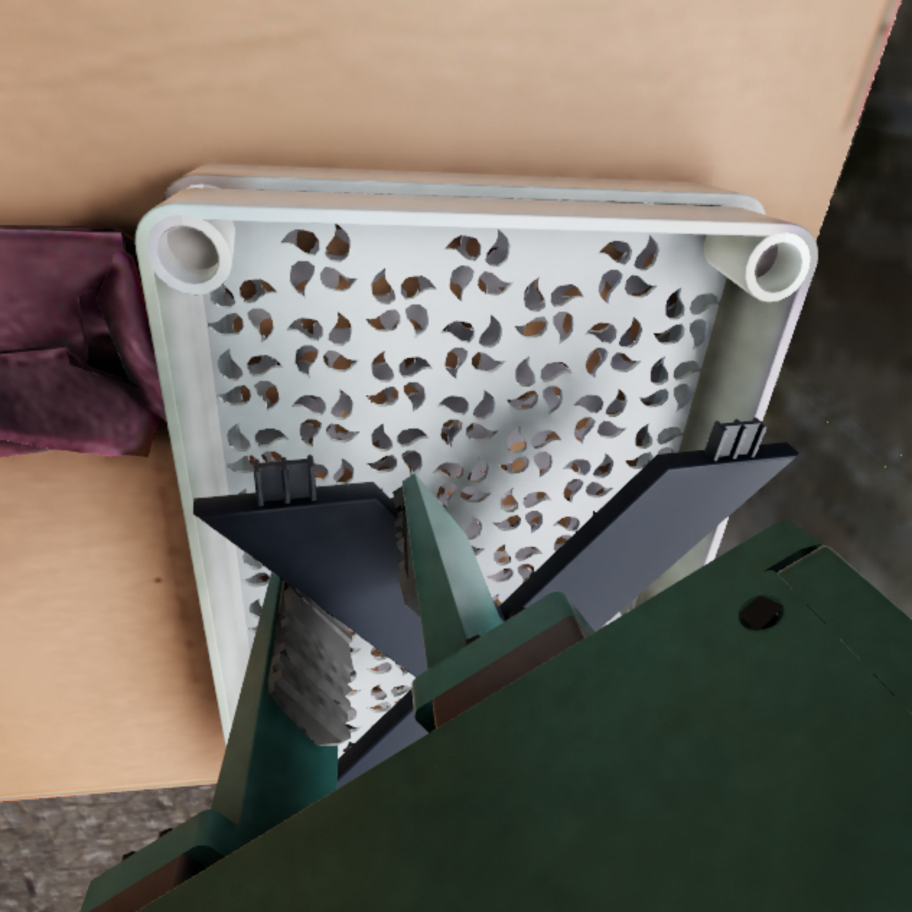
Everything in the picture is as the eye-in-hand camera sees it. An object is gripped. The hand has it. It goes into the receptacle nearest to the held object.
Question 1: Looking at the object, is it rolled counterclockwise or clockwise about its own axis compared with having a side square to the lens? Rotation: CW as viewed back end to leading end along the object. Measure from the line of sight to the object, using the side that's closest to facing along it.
Clockwise
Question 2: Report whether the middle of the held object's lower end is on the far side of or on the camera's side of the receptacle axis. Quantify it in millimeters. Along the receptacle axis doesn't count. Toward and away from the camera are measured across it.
12.0 mm to the camera's side
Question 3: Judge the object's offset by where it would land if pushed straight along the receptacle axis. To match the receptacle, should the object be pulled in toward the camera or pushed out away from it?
Pushed out
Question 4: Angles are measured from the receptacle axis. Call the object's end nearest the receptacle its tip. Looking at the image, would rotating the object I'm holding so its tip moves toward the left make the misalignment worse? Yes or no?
Yes
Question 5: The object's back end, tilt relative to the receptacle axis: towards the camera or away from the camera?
Away
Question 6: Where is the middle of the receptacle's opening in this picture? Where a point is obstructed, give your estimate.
[464, 634]
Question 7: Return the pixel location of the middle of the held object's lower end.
[488, 660]
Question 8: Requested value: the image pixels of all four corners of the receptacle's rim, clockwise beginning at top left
[144, 215], [817, 236], [613, 830], [254, 870]
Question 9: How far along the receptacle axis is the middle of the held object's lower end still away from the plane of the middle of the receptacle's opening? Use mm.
23.5 mm
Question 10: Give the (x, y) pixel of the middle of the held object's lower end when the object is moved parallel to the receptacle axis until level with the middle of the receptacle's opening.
[475, 607]
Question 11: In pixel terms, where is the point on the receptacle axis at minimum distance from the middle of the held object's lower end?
[475, 688]
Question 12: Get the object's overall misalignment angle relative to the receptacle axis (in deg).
7.3
